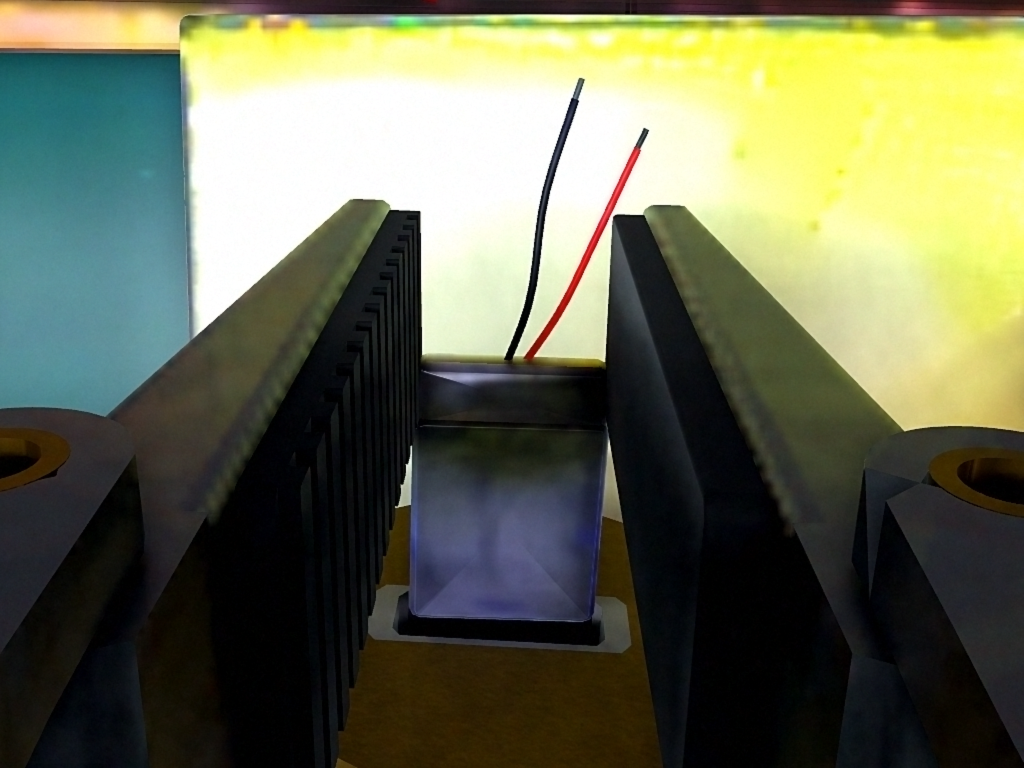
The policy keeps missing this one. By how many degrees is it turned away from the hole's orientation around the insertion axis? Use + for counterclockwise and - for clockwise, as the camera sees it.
2°
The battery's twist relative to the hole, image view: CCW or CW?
CCW
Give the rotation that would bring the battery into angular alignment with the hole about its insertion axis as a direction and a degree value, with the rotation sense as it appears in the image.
clockwise 2 deg
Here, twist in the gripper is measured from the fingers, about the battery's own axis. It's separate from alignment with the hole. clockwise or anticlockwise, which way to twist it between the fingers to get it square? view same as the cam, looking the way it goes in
clockwise
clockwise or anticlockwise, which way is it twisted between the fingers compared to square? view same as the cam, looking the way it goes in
anticlockwise
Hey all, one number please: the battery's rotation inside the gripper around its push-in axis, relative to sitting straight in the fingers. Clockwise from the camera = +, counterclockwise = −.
-2°
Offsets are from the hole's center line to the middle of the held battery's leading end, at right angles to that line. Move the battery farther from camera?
Yes
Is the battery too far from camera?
No
